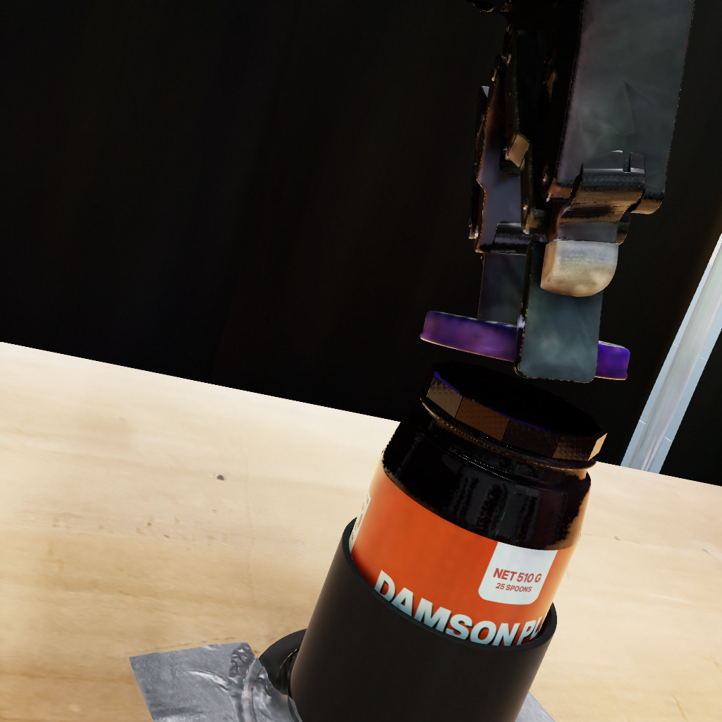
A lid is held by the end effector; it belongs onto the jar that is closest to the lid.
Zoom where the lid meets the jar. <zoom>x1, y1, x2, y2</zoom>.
<zoom>260, 210, 650, 600</zoom>
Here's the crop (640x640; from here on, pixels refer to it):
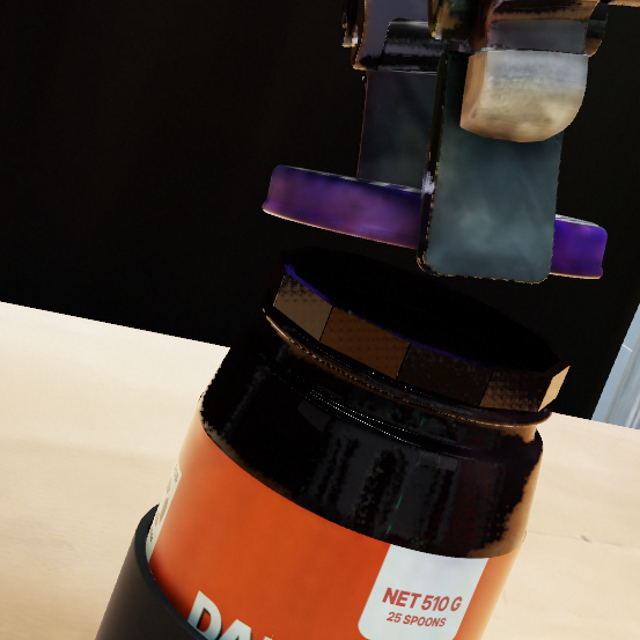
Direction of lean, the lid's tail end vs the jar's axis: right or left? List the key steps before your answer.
Lower end at [427, 242]
10 mm back along its center line: [437, 192]
If it were straight, that would be at [445, 195]
The difference has a component of 8.7 px left
At about 5.14 px/mm, that's 8.7 / 5.14 = 1.7 mm
Its tail end leans asin(1.7 / 10) = 10° that way, so its lower end points right
Answer: Left
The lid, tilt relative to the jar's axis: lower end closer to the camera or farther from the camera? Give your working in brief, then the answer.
If it were straight, the lid would be seen about 80° from end-on
It's seen about 87° from end-on
Its tail end leans 87 - 80 = 7° farther from the camera, so its lower end points closer to the camera
Answer: Closer
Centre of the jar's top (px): [422, 306]
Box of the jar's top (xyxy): [281, 246, 568, 375]
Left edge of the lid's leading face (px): [263, 208]
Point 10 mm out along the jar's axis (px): [440, 260]
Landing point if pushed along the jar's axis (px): [405, 297]
